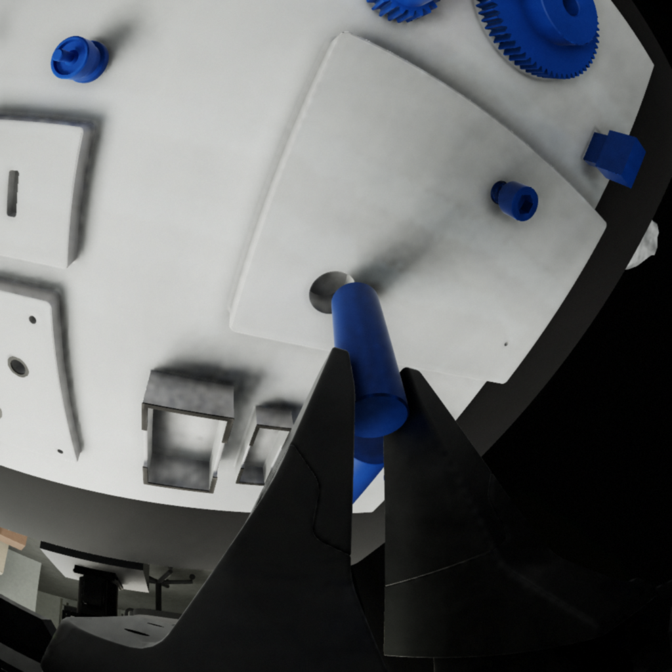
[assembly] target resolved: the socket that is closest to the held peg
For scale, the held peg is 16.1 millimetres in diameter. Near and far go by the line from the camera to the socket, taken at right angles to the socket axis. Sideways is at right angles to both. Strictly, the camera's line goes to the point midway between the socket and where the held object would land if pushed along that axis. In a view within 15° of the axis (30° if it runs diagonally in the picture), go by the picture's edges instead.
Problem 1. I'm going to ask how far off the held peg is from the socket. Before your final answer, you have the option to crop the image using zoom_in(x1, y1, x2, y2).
zoom_in(280, 260, 480, 460)
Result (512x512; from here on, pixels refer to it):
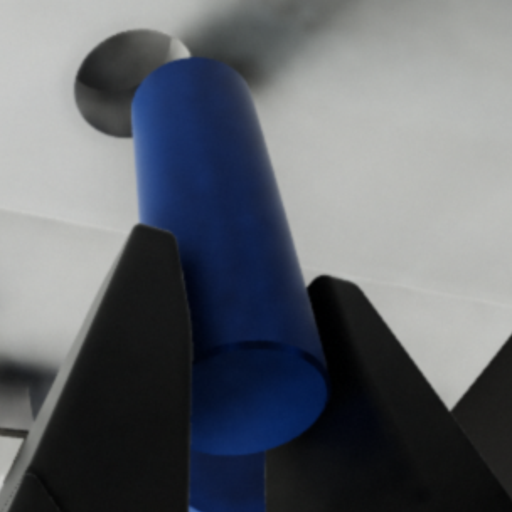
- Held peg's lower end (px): (192,108)
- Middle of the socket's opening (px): (136,85)
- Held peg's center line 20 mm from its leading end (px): (208,201)
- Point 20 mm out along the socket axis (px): (172,166)
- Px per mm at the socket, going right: 7.3
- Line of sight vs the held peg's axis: 32 deg
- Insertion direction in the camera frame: [-0.22, -0.58, 0.79]

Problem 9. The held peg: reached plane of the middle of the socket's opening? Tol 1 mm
No
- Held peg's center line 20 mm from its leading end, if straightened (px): (238,196)
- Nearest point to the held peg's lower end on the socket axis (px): (147,109)

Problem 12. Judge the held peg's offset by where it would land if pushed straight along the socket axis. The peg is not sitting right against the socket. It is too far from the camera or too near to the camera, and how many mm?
Too far from the camera, by 3.0 mm.

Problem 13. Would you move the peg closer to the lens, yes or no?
Yes

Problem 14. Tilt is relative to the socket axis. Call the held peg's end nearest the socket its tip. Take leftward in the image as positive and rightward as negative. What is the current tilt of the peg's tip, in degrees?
-10°

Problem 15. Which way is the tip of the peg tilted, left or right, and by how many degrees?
Right, 10 degrees
